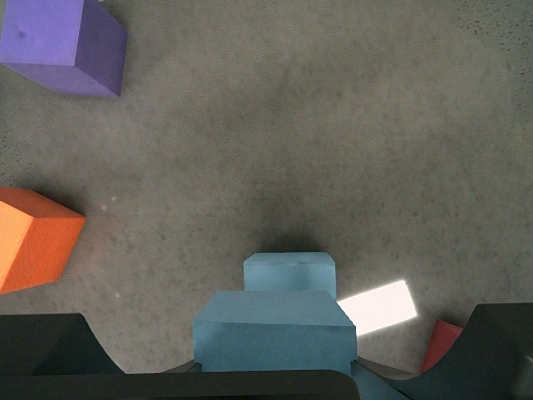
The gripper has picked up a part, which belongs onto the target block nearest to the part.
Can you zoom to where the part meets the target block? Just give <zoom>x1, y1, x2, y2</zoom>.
<zoom>150, 170, 380, 400</zoom>
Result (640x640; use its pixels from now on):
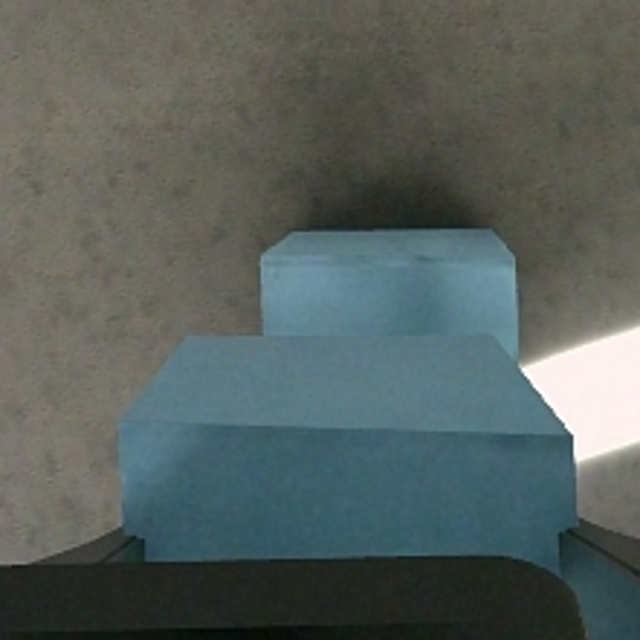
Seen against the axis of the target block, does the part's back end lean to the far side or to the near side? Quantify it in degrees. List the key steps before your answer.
Leading end at (342, 488)
30 mm back along its center line: (344, 554)
If it were straight, that would be at (328, 558)
The difference has a component of 7.3 px to the near side
At about 6.31 px/mm, that's 7.3 / 6.31 = 1.2 mm
Its back end leans asin(1.2 / 30) = 2° that way, so its leading end points to the far side
Final answer: Near side, 2°
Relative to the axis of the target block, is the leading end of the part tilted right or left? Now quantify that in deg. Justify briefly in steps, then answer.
Leading end at (342, 488)
30 mm back along its center line: (344, 554)
If it were straight, that would be at (328, 558)
The difference has a component of 14.7 px right
At about 6.21 px/mm, that's 14.7 / 6.21 = 2.4 mm
Its back end leans asin(2.4 / 30) = 5° that way, so its leading end points left
Final answer: Left, 5°
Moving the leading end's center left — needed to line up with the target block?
No
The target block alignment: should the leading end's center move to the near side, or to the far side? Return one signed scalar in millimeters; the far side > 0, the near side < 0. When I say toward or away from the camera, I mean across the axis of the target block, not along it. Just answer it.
-10.4
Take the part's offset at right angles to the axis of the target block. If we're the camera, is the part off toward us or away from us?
away from us
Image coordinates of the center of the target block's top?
(390, 394)
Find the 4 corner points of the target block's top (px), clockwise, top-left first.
(259, 254), (516, 250), (527, 541), (265, 537)
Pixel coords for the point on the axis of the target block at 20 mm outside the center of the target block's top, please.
(388, 421)
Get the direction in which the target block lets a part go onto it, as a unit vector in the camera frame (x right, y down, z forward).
[0.10, 0.06, 0.99]
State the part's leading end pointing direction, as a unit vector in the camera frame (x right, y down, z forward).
[0.01, 0.09, 1.00]
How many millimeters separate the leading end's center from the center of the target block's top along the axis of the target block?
32.2 mm
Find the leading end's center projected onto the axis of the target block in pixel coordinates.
(386, 441)
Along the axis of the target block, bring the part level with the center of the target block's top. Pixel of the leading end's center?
(353, 434)
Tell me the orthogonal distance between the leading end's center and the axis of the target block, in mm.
12.5 mm
